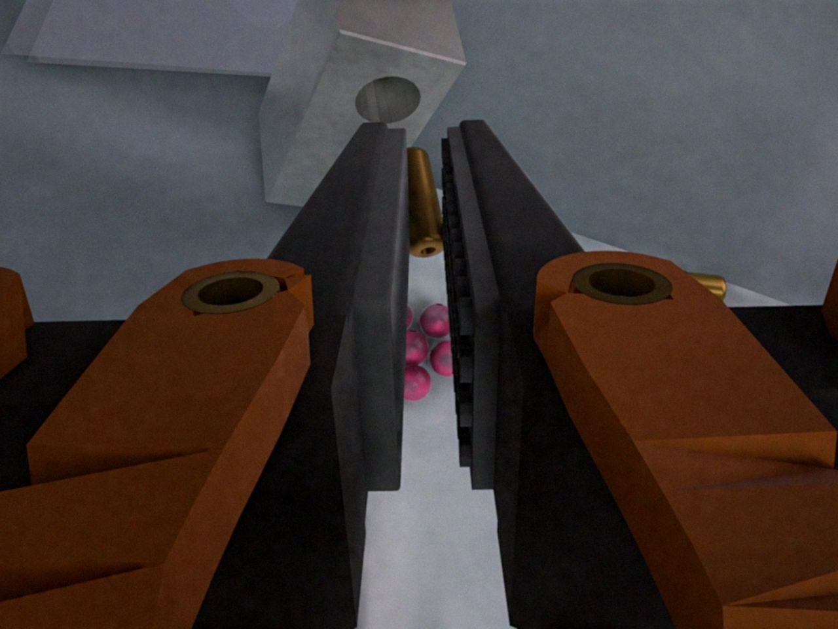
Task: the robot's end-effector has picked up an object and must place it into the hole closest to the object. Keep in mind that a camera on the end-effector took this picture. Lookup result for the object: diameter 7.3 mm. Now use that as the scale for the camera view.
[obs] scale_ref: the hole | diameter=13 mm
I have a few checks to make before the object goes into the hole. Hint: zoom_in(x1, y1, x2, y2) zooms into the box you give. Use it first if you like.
zoom_in(230, 0, 520, 290)
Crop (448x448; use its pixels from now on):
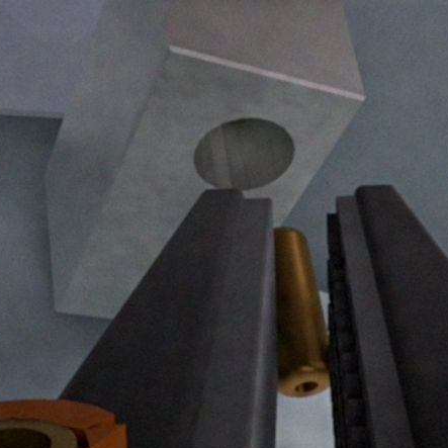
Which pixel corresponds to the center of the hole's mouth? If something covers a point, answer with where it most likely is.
(244, 156)
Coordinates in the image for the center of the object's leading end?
(276, 241)
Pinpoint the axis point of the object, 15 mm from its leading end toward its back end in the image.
(299, 352)
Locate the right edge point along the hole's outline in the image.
(295, 146)
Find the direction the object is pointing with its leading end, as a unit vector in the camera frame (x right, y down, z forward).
[-0.18, -0.93, 0.33]
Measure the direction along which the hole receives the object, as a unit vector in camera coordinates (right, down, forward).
[-0.16, -0.90, 0.40]
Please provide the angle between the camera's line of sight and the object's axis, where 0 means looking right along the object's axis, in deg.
57 degrees
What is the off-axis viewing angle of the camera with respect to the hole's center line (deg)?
48 degrees
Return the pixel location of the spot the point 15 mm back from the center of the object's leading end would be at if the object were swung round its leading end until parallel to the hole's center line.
(297, 347)
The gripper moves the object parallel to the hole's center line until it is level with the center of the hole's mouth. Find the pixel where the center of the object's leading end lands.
(258, 141)
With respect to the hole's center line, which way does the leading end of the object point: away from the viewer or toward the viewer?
toward
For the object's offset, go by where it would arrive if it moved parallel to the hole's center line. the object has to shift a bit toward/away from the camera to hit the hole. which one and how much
away, 2.2 mm
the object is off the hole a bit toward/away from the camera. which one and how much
toward, 2.2 mm
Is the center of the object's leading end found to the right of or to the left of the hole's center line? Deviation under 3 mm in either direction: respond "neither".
neither
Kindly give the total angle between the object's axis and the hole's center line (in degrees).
4 degrees
